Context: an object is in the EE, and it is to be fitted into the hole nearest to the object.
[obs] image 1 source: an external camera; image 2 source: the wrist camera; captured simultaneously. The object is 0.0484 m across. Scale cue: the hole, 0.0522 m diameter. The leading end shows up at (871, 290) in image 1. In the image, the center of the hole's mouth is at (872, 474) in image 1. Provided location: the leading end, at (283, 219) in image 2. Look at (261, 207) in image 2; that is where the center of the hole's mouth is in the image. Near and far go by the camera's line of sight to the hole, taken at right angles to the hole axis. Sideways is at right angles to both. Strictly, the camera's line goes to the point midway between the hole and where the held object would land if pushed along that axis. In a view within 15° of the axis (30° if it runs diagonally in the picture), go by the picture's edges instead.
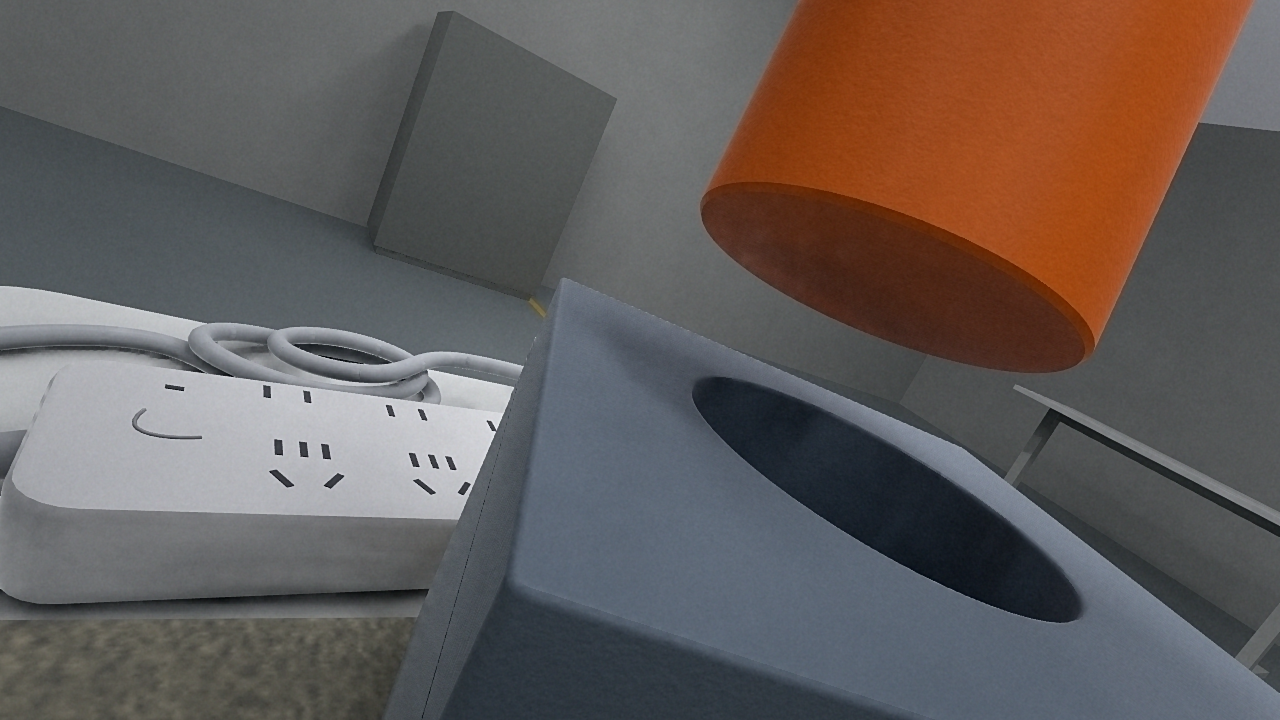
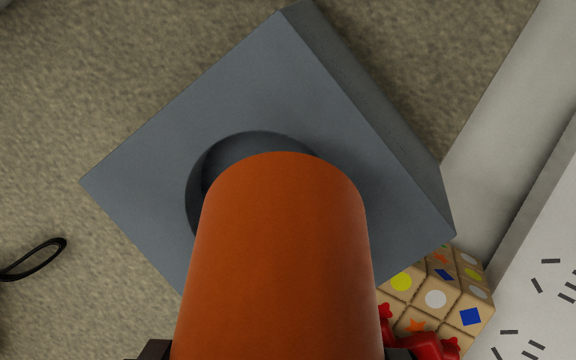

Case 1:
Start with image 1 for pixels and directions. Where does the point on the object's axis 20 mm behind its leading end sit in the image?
(938, 149)
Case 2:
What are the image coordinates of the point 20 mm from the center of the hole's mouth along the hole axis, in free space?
(951, 340)
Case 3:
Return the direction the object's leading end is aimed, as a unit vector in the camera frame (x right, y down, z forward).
[-0.44, 0.90, -0.04]
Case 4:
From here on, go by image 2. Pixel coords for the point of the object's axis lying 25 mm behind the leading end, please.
(281, 276)
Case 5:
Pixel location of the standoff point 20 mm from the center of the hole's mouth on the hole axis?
(249, 231)
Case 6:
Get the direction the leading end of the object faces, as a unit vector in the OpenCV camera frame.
[0.02, -0.55, 0.84]
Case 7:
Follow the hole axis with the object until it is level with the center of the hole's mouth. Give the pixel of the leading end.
(293, 195)
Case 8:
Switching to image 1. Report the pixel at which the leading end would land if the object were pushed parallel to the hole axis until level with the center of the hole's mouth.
(792, 435)
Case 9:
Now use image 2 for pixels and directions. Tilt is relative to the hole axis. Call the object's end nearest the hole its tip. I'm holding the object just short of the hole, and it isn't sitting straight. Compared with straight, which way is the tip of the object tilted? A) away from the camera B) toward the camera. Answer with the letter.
B
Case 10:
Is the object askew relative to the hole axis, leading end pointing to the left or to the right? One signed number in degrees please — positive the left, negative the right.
12
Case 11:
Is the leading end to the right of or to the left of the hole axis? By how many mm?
7.8 mm right
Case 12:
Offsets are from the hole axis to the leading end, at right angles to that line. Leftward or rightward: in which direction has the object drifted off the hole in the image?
Rightward
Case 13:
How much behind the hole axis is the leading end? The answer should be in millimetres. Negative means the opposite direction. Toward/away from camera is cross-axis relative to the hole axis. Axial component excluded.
-8.6
